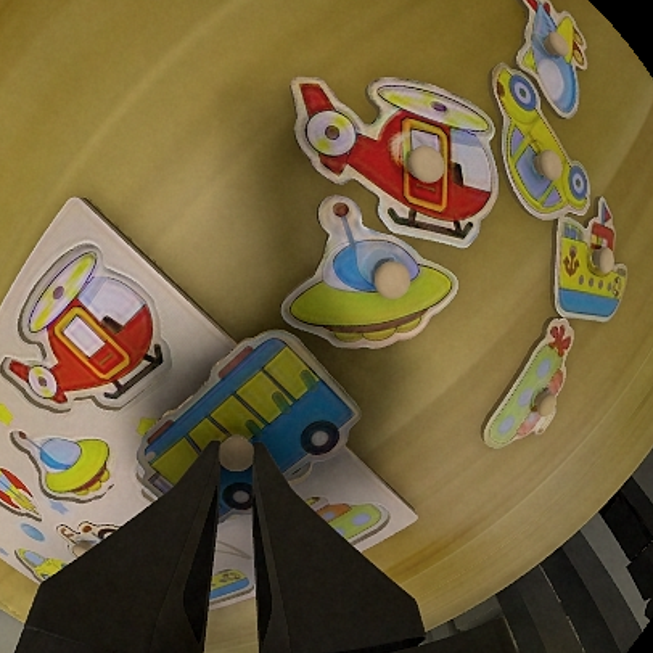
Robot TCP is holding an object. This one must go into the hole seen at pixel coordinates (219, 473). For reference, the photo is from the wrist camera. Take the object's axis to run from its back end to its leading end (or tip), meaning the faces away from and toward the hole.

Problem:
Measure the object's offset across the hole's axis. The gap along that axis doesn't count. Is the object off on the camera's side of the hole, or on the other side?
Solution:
the camera's side
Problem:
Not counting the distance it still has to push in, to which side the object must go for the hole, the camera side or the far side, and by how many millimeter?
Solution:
To the far side, 26 mm.
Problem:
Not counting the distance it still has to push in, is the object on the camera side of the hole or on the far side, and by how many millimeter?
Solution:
On the camera side, 26 mm.
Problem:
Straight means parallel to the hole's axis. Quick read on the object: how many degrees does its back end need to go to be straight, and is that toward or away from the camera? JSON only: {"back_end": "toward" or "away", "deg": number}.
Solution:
{"back_end": "away", "deg": 9}
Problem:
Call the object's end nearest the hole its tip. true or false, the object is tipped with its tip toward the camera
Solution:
false
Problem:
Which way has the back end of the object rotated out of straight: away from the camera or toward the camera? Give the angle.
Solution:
Toward the camera, 9°
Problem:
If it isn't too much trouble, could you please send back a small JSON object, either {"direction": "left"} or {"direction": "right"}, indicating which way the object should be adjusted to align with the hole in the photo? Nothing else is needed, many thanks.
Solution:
{"direction": "left"}
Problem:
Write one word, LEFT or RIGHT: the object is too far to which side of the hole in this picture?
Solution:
RIGHT
